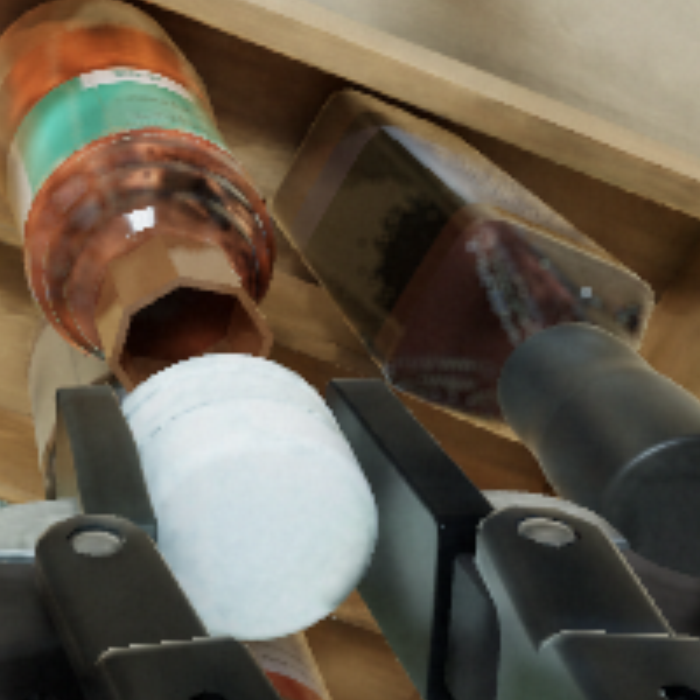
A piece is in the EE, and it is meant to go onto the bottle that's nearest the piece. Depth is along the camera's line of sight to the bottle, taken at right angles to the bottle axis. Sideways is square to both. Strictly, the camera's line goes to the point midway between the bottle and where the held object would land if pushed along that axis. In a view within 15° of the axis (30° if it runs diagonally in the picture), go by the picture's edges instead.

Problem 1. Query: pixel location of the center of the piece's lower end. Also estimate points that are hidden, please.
(219, 455)
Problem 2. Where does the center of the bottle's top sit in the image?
(190, 350)
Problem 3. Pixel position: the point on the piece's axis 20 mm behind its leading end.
(258, 547)
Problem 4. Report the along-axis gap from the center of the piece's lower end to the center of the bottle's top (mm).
27.2 mm
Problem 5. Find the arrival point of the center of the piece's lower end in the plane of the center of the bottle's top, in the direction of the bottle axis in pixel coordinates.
(178, 356)
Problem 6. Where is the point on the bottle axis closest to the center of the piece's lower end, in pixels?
(233, 449)
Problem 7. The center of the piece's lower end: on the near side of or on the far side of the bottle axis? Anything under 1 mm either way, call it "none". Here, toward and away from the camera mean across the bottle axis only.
none
